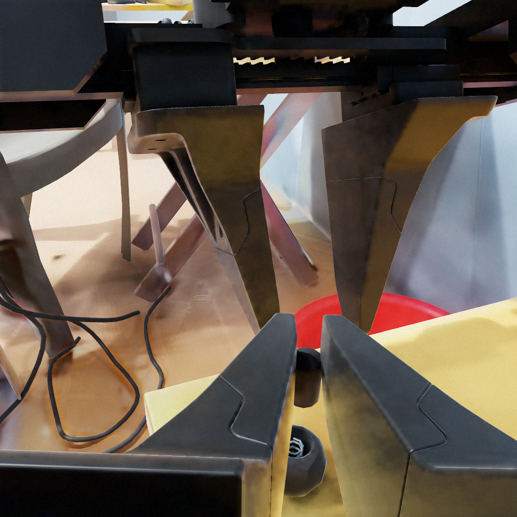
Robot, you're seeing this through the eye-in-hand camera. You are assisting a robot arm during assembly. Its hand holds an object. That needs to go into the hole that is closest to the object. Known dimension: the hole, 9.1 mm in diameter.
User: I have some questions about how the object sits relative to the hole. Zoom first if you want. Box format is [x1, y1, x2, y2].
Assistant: [200, 280, 410, 490]
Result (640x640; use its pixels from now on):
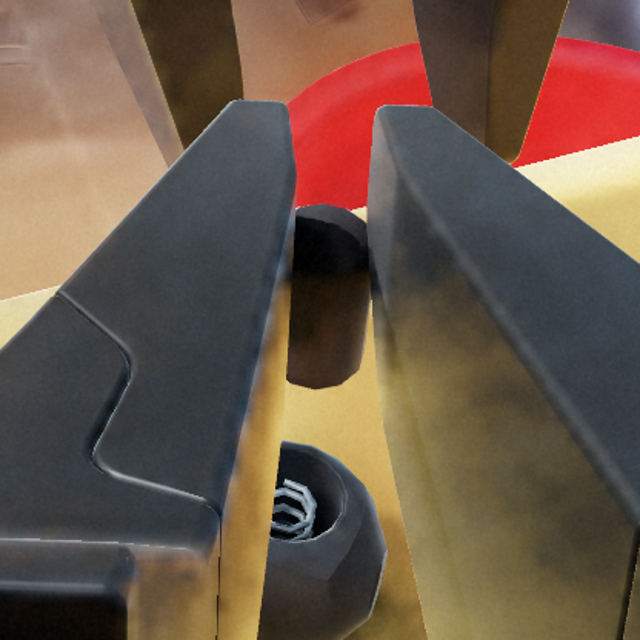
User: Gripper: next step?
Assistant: Swing the object's rear end 4° away from the camera, pivoting on its lower end. Move the object 0.1 cm left and 0.2 cm away from the camera. Then guide it straight in.
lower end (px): (313, 352)
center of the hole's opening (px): (289, 493)
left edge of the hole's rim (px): (236, 485)
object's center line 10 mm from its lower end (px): (322, 262)
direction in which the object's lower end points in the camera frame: [-0.01, 0.82, 0.57]
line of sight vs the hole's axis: 39°
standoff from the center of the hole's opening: 2.0 cm
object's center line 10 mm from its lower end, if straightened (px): (323, 256)
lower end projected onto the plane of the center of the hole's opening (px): (296, 518)
